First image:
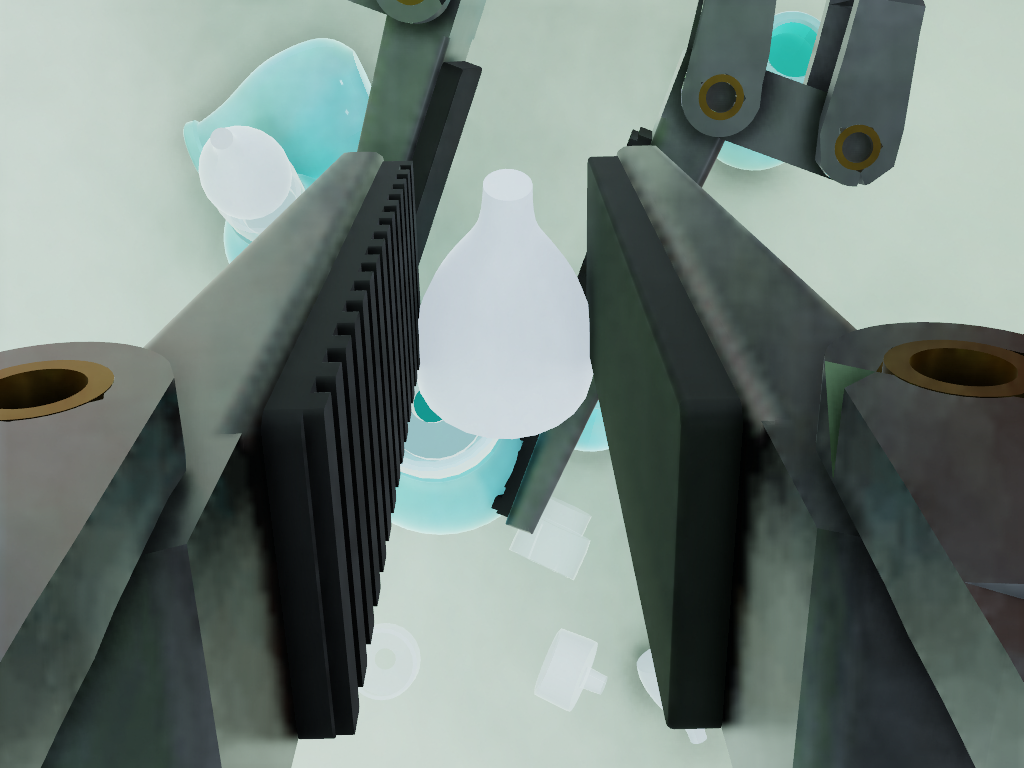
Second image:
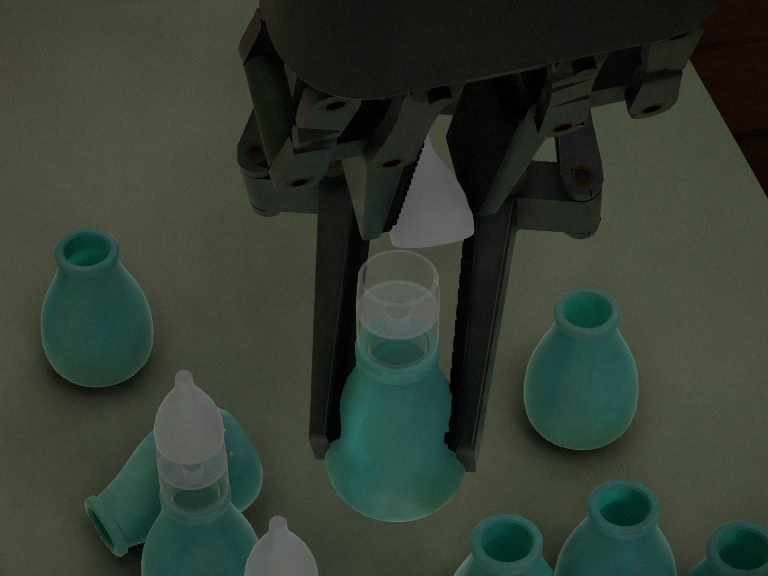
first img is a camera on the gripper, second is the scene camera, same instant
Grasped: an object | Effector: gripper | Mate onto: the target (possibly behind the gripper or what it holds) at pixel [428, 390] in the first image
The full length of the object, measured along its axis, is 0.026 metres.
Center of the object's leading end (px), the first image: (503, 369)
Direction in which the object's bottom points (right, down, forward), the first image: [-0.02, 0.65, 0.76]
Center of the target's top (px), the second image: (398, 277)
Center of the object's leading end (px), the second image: (433, 238)
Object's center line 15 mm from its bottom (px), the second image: (424, 175)
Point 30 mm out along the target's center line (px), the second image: (397, 183)
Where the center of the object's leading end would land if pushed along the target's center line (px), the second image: (432, 267)
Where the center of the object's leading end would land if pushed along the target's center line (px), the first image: (502, 380)

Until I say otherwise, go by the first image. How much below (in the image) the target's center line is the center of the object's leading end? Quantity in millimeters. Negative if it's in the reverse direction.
-1.2

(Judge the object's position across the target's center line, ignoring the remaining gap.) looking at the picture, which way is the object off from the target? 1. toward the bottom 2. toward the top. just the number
2

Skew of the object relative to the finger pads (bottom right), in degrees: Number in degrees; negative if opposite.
-2

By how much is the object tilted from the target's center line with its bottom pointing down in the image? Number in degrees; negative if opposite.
34

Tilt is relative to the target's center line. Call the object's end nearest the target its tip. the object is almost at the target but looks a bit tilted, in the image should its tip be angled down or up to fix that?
its tip should be angled up.
